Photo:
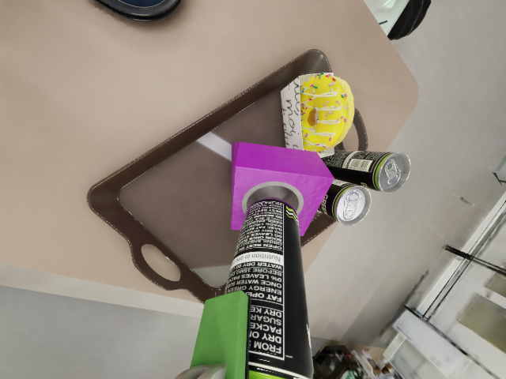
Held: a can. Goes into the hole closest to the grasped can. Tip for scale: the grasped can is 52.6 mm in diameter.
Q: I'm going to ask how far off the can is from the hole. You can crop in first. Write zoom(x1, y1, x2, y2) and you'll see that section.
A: zoom(90, 79, 390, 379)
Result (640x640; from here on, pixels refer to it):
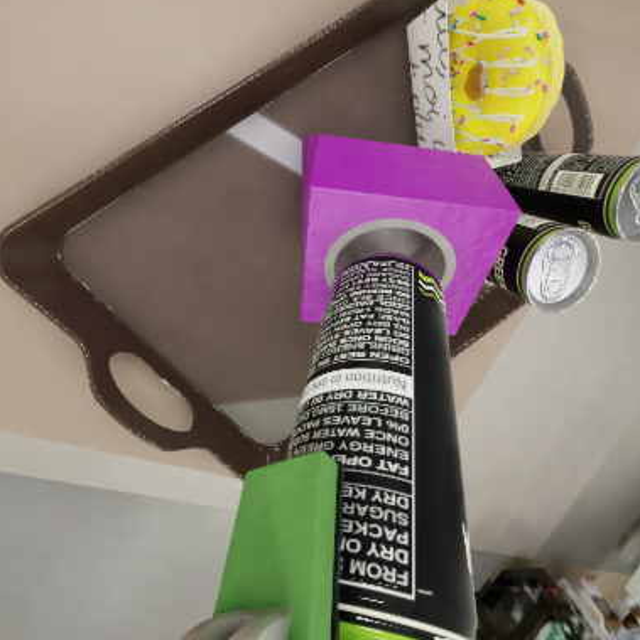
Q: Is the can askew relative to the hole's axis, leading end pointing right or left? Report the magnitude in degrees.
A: right, 7°
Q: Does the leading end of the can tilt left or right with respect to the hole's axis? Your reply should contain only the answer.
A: right
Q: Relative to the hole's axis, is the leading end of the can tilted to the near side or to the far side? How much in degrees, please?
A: far side, 3°
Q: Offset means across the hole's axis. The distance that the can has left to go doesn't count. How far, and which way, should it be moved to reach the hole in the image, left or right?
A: 2 mm right
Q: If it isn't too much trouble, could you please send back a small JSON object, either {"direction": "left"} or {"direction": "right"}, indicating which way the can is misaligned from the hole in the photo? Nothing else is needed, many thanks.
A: {"direction": "left"}
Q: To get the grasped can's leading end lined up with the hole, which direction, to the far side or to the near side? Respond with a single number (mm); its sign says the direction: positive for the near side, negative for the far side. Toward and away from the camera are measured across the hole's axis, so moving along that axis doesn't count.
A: 3
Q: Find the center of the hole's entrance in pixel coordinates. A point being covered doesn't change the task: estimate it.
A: (389, 271)
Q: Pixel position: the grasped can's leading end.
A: (387, 284)
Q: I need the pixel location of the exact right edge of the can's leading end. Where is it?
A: (432, 284)
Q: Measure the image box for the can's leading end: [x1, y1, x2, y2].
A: [343, 250, 432, 313]
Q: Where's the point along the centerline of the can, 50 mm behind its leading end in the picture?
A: (379, 378)
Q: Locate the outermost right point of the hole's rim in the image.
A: (445, 266)
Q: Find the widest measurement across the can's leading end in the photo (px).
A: 89 px
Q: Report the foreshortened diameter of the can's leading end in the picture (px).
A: 63 px
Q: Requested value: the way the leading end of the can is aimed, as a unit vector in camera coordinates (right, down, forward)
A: [0.15, -0.60, 0.79]
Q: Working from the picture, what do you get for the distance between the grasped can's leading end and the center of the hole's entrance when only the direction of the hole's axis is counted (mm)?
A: 6 mm
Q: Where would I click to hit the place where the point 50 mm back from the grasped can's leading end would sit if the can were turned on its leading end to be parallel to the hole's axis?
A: (396, 381)
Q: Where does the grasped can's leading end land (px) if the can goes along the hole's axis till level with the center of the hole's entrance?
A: (386, 276)
